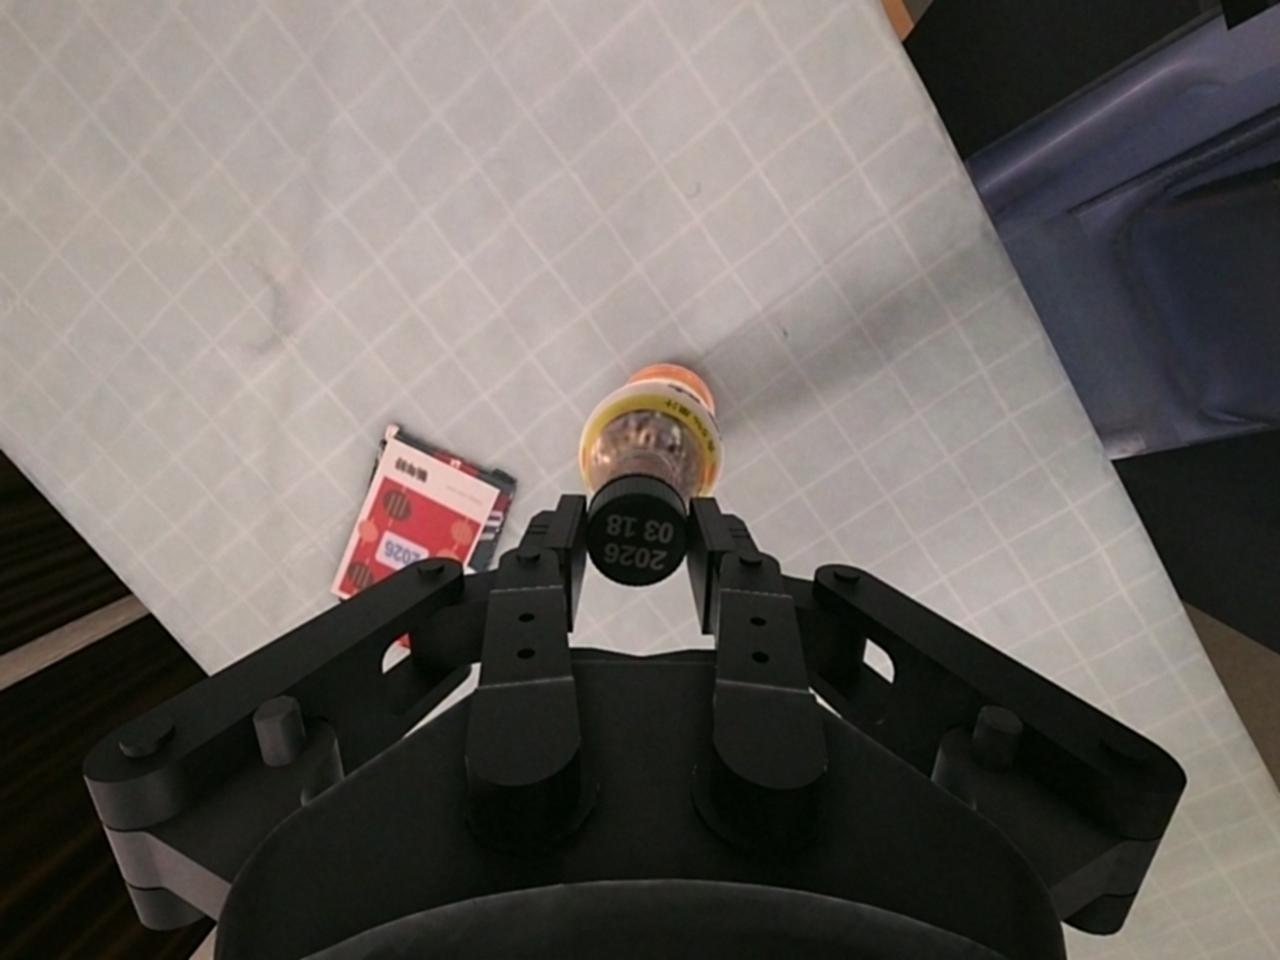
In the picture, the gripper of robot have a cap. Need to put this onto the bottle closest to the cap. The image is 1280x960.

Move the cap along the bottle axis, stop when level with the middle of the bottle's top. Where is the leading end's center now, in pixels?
x=646, y=488
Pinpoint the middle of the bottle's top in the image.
x=638, y=493
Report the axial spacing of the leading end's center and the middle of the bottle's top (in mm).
34 mm
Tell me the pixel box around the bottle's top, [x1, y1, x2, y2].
[604, 460, 672, 525]
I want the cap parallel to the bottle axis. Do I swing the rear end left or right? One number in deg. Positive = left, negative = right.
6
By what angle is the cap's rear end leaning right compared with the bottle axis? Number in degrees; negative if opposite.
6
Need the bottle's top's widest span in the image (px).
69 px
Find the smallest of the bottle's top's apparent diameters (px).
65 px
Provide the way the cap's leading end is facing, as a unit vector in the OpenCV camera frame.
[-0.01, -0.33, 0.94]
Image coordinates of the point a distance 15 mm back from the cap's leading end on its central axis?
x=637, y=540
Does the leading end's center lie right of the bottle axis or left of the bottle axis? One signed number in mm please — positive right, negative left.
2
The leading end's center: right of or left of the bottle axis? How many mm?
right, 2 mm
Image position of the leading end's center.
x=637, y=519
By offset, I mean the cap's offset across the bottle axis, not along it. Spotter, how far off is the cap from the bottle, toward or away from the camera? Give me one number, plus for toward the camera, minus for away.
+3 mm
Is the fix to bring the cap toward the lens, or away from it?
Away from the lens, 3 mm.
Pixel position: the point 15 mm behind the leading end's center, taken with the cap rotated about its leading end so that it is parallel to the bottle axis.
x=632, y=537
